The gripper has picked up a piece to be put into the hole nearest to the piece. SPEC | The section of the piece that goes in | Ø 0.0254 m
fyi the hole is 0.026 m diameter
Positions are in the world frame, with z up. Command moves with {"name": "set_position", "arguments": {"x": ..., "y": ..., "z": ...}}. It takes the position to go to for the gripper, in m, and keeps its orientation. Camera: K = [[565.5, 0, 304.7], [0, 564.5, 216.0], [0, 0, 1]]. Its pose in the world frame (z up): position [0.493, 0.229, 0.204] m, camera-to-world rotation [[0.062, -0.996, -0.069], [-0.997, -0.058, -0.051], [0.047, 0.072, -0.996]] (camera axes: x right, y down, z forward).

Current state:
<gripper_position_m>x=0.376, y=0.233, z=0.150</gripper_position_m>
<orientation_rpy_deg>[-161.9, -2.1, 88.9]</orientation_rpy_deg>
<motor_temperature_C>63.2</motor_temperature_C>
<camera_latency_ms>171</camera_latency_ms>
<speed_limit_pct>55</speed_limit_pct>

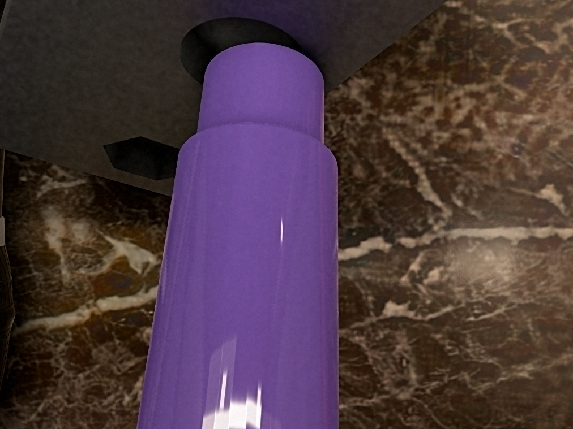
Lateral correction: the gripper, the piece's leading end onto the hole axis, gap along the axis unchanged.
{"name": "set_position", "arguments": {"x": 0.378, "y": 0.238, "z": 0.153}}

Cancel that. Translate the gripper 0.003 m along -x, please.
{"name": "set_position", "arguments": {"x": 0.373, "y": 0.233, "z": 0.150}}
